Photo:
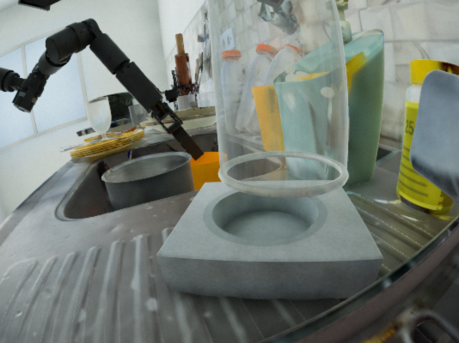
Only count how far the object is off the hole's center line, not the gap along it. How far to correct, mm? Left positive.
10.3 mm
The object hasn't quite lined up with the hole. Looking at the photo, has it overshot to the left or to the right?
It has overshot to the right.
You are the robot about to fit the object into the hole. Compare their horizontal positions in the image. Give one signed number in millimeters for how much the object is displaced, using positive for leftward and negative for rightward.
-10.3 mm
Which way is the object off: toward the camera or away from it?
Toward the camera, 23.1 mm.
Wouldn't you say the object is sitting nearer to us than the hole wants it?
Yes
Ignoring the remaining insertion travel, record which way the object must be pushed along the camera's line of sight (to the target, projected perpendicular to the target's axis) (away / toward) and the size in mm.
Away, 23.1 mm
